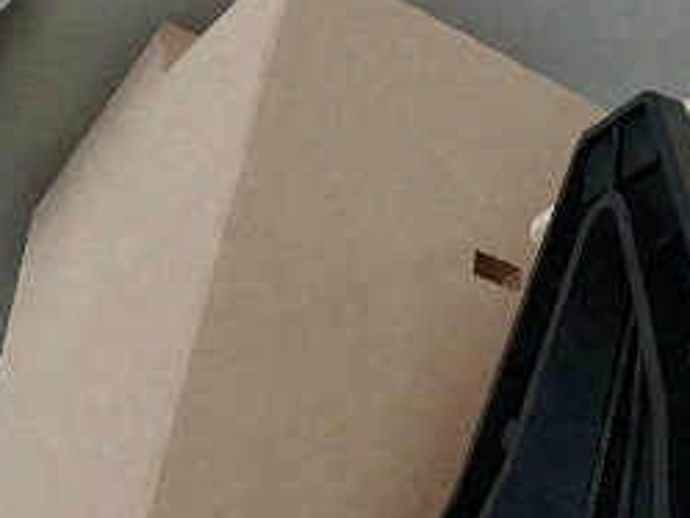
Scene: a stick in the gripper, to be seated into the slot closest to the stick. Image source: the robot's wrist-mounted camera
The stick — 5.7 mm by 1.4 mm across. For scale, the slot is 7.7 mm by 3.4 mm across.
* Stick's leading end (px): [541, 242]
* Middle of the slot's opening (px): [498, 271]
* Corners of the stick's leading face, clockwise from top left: [524, 231], [557, 242], [557, 253], [524, 242]
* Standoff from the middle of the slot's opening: 11.1 mm
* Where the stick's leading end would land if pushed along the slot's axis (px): [482, 279]
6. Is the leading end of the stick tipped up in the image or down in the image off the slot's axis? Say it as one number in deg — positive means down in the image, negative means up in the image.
4
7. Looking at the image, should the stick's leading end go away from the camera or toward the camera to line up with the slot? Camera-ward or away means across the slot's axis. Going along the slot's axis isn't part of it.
Away
